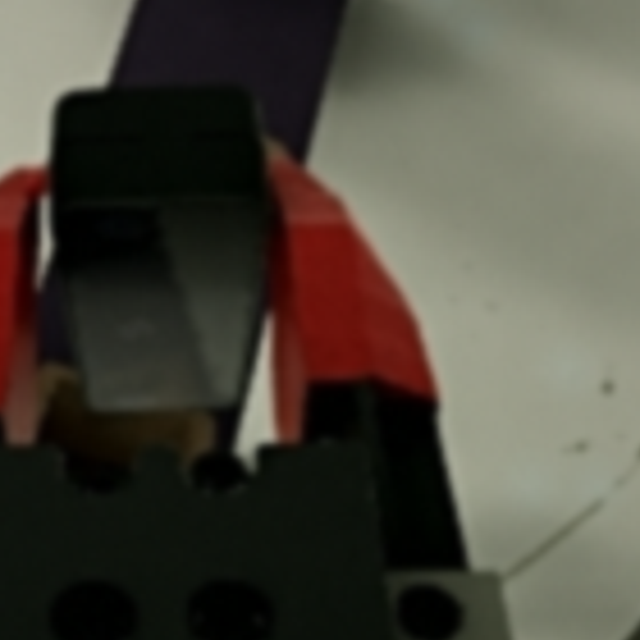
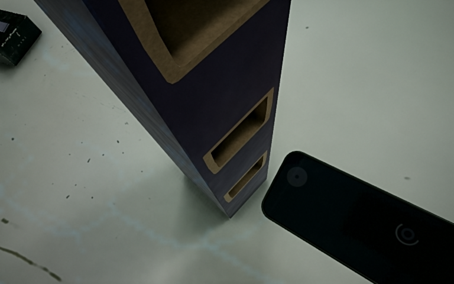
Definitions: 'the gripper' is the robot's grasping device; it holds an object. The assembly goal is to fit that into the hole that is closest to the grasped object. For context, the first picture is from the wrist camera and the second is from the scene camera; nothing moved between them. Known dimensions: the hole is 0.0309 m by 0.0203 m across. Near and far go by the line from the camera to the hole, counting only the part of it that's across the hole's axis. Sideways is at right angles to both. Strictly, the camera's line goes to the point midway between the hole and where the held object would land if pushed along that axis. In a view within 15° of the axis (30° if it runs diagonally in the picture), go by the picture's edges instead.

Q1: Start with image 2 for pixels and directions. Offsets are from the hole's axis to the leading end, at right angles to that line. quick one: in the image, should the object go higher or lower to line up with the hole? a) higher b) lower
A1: a
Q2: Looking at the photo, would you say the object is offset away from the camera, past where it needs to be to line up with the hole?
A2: Yes
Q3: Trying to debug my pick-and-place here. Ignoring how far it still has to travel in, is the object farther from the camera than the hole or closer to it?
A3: Farther
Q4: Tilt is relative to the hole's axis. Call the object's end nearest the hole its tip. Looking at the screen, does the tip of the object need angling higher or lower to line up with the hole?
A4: Higher
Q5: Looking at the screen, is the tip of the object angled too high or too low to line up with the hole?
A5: Too low
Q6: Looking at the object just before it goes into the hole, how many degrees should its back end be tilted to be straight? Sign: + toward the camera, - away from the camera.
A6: -4°
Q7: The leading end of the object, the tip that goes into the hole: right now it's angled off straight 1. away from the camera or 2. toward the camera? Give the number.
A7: 1
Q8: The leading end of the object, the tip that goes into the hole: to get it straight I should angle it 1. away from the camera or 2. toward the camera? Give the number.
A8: 2
